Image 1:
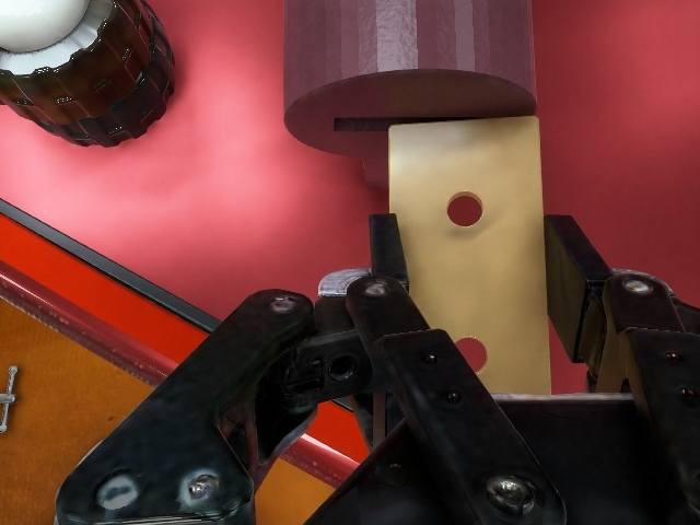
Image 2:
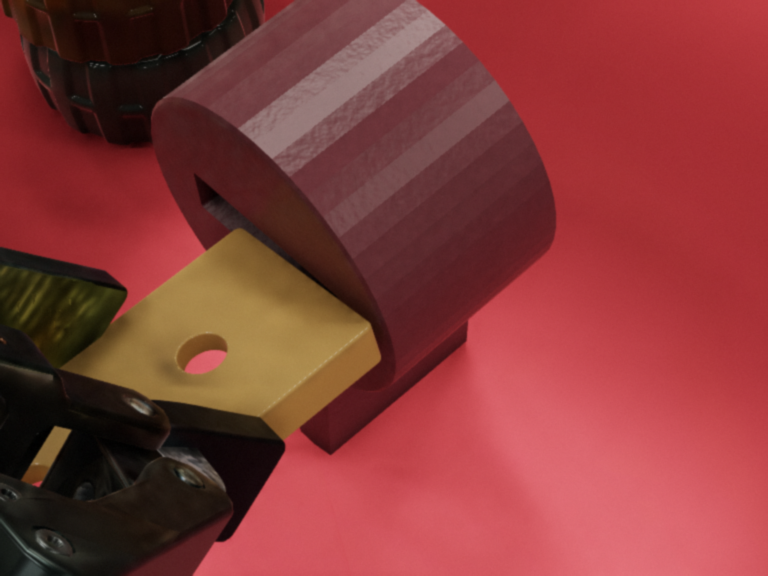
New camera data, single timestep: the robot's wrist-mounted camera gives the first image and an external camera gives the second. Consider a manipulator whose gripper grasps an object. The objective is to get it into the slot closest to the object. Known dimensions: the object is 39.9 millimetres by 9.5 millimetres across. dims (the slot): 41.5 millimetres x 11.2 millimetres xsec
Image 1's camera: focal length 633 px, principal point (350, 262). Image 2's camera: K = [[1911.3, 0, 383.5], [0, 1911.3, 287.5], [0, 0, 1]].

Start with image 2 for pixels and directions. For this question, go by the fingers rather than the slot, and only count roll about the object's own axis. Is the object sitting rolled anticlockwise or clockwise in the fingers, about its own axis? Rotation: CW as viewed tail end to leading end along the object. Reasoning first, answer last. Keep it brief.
Across its leading end, its midline runs from (245, 241) to (379, 341)
Square in the fingers, that would run from (242, 230) to (382, 353)
So it's rolled about 10° anticlockwise
=> anticlockwise
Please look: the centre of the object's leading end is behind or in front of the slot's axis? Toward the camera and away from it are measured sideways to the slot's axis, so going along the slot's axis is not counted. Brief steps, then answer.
Image 2: leading end at (310, 290), slot at (267, 250)
Image 1: leading end at (461, 125), slot at (408, 124)
Let g be the gap along the axis, d the offset away from image 2's camera, and s the offset downward in image 2
s ≈ 10.8 mm
In image 2 it looks -1.6 mm out along the axis: 0.95 g + 0.3 d = -1.6
In image 1 it looks 14.7 mm across the axis (right is positive): -0.62 d + 0.78 s = 14.7
Solving: g = 1.5 mm, d = -10.1 mm
=> in front
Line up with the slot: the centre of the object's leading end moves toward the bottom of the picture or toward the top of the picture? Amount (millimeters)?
up, 10.8 mm
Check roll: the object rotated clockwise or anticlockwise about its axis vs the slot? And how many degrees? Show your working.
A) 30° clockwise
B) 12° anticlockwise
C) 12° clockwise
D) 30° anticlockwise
Across its leading end, its midline runs from (245, 241) to (379, 341)
Matched to the slot, that would run from (241, 228) to (382, 355)
So it's rolled about 12° anticlockwise
=> B
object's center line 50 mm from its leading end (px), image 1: (467, 307)
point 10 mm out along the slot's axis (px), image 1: (409, 159)
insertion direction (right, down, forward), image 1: [-0.02, -0.99, 0.13]
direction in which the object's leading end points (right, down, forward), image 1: [0.00, -0.99, 0.13]
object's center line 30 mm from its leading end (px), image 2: (185, 388)
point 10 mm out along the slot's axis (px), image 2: (227, 281)
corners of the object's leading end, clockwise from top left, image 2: (239, 224), (374, 324), (385, 358), (252, 258)
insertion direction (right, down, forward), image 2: [0.73, -0.60, 0.34]
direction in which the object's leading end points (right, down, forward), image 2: [0.74, -0.59, 0.33]
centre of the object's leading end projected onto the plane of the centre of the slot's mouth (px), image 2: (316, 285)
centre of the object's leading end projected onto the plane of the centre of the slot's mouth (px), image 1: (461, 120)
